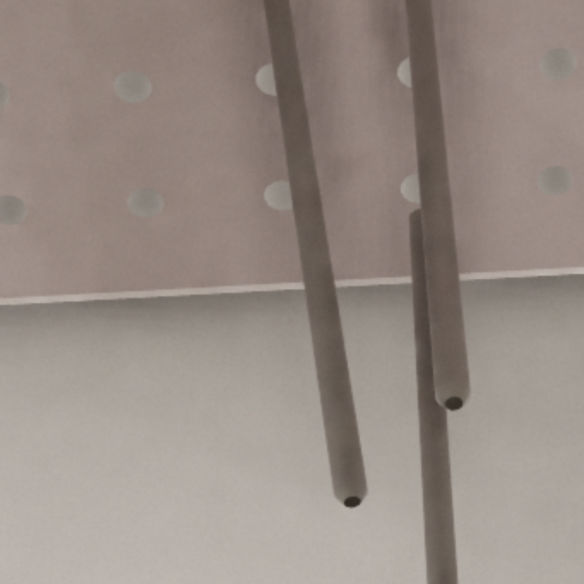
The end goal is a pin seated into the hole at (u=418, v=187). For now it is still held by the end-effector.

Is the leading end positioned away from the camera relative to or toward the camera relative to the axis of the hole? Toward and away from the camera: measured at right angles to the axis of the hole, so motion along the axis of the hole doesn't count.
Toward
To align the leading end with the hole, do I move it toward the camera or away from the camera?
Away
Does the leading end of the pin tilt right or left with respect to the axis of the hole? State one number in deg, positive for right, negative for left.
+1
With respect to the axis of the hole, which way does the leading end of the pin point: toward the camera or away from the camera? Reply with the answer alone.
Toward
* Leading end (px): [420, 213]
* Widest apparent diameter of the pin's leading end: 25 px
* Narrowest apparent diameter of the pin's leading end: 20 px
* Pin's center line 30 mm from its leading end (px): [440, 544]
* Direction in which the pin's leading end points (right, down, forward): [-0.03, -0.59, 0.81]
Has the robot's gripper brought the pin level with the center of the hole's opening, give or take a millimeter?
No
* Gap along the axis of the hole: 9 mm
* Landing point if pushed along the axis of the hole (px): [415, 144]
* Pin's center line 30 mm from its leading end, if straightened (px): [445, 523]
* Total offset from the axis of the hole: 4 mm
